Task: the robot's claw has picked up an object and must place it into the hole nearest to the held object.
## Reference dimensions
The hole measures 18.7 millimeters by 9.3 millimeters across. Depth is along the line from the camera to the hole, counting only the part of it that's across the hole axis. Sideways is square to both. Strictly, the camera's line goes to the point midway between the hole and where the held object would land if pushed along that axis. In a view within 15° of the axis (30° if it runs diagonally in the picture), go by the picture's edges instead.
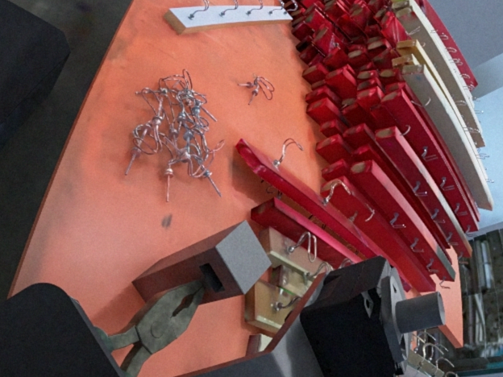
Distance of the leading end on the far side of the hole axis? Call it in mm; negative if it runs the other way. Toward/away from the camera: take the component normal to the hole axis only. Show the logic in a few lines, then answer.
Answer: Leading end at (200, 285), hole at (212, 278)
Gap along the axis ≈ 0.7 mm
Pushed straight in, it lands at (200, 285)
Its miss has a component of 13.2 px away from the camera
Scale that way ≈ 1.06 px/mm
Offset = 13.2 / 1.06 = 12.5 mm
=> 12.5
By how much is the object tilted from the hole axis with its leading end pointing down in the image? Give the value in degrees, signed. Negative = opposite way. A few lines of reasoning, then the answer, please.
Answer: Leading end at (200, 285)
50 mm back along its center line: (143, 336)
If it were straight, that would be at (143, 336)
The difference has a component of 0.8 px up in the image
At about 1.89 px/mm, that's 0.8 / 1.89 = 0.4 mm
Its back end leans asin(0.4 / 50) = 0° that way
=> 0
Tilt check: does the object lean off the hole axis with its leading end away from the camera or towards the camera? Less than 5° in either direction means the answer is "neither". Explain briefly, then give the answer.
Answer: Leading end at (200, 285)
50 mm back along its center line: (143, 336)
If it were straight, that would be at (143, 336)
The difference has a component of 0.4 px towards the camera
At about 0.82 px/mm, that's 0.4 / 0.82 = 0.5 mm
Its back end leans asin(0.5 / 50) = 1° that way, so its leading end points away from the camera
=> neither
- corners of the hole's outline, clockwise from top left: (198, 266), (208, 262), (225, 290), (215, 293)
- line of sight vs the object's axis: 52°
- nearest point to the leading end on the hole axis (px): (211, 278)
